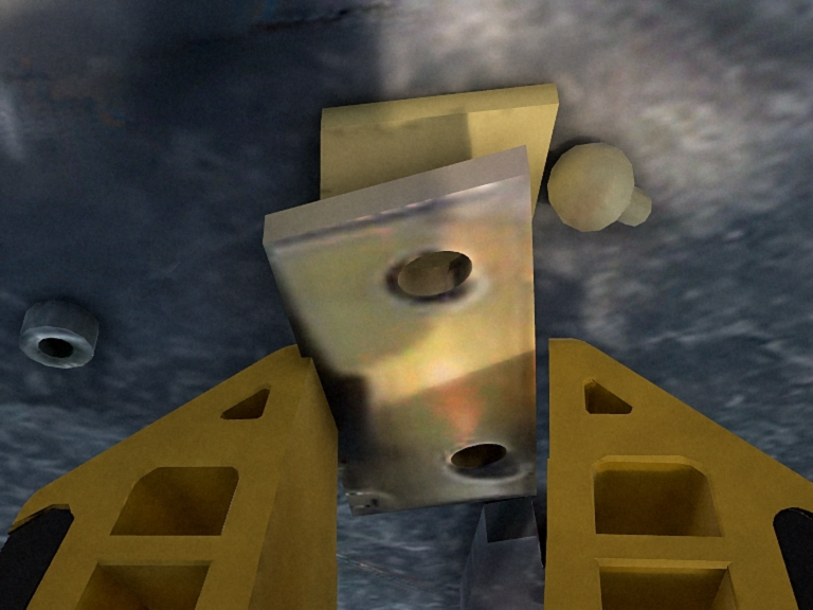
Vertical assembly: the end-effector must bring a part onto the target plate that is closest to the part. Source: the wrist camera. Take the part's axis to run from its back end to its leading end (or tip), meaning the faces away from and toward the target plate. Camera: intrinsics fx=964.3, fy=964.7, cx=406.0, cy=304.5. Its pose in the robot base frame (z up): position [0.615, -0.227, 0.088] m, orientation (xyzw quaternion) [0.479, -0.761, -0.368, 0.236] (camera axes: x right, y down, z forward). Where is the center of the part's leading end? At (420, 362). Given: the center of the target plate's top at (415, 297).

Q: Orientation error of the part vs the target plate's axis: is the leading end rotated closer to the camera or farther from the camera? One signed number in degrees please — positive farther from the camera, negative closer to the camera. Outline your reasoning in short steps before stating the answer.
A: If it were straight, the part would be seen about 55° from end-on
It's seen about 57° from end-on
Its back end leans 57 - 55 = 2° farther from the camera, so its leading end points closer to the camera
So: -2
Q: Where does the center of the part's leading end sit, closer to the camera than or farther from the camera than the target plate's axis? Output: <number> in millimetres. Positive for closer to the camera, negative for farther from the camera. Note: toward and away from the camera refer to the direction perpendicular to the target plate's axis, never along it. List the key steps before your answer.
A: Leading end at (420, 362), target plate at (415, 297)
Gap along the axis ≈ 15.9 mm
Pushed straight on, it lands at (418, 263)
Its miss has a component of 33.7 px closer to the camera
Scale that way ≈ 4.7 px/mm
Offset = 33.7 / 4.7 = 7.2 mm
So: 7.2
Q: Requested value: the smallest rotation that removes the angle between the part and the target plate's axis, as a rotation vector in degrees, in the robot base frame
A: [0, 1, 0]
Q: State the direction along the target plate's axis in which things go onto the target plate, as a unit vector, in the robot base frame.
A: [0.00, 0.00, -1.00]
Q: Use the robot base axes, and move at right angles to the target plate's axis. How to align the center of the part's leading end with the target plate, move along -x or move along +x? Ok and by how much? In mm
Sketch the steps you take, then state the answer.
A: Move right ≈ -0.5 mm, along [-0.41, -0.91, 0.00]
Move farther from the camera ≈ 7.2 mm, along [-0.91, 0.41, 0.00]
x: -0.5 × -0.41 + 7.2 × -0.91 = -6.3 mm
So: 6.3 mm -x
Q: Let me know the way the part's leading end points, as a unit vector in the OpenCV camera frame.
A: [-0.01, -0.80, 0.60]
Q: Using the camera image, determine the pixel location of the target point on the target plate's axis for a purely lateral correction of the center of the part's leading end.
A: (417, 394)
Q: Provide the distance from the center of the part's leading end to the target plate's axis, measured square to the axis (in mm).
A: 7.2
